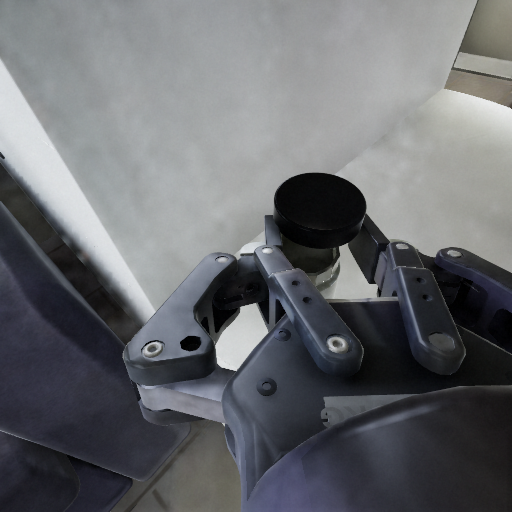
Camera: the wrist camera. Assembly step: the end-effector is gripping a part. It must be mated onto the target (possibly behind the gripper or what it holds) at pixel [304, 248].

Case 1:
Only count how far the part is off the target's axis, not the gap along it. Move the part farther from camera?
No
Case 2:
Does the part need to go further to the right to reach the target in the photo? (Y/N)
N
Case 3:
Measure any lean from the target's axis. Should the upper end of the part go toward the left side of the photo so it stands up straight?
Yes
